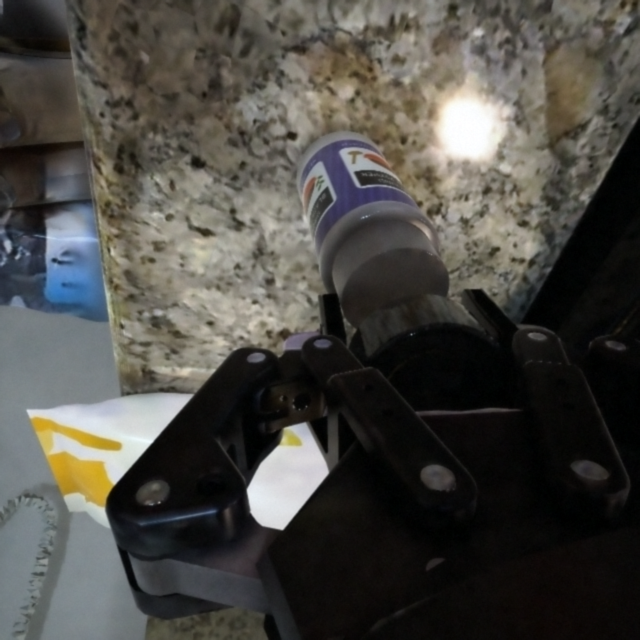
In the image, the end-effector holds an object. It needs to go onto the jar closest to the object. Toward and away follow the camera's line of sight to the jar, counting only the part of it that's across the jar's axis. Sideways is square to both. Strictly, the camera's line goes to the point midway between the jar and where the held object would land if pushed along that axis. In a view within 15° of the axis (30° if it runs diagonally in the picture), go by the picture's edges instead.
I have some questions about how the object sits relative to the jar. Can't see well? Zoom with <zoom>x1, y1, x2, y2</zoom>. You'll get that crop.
<zoom>300, 200, 590, 490</zoom>
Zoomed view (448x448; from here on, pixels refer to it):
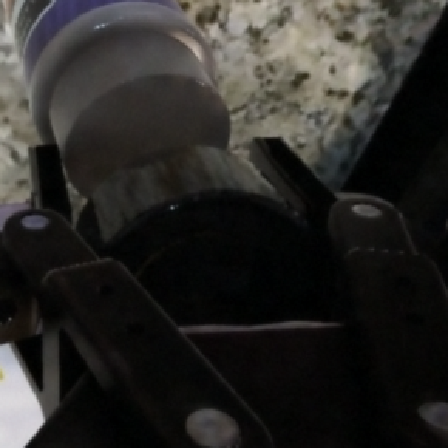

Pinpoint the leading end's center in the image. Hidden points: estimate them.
(179, 246)

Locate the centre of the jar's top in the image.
(148, 148)

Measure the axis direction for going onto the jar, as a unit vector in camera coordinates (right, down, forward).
[-0.15, -0.63, 0.76]

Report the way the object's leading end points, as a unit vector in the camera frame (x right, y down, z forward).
[-0.05, -0.41, 0.91]

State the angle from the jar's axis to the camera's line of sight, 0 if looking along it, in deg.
41

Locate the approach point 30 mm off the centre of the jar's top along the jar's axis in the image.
(190, 240)

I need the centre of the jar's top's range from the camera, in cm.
16.0 cm

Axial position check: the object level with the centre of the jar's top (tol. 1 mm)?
No

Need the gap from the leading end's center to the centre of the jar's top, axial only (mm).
24.3

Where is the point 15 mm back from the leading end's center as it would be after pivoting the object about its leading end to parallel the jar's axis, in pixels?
(203, 301)

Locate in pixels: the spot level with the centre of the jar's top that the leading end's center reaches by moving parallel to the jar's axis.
(147, 173)

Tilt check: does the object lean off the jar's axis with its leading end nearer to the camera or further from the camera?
Further

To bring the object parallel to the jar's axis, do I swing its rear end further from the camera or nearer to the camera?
Further

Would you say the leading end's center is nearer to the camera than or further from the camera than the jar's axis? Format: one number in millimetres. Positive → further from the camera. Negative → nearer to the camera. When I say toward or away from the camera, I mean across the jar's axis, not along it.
6.9

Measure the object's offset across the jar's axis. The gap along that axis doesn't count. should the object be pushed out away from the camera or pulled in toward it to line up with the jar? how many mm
pulled in toward the camera, 6.9 mm
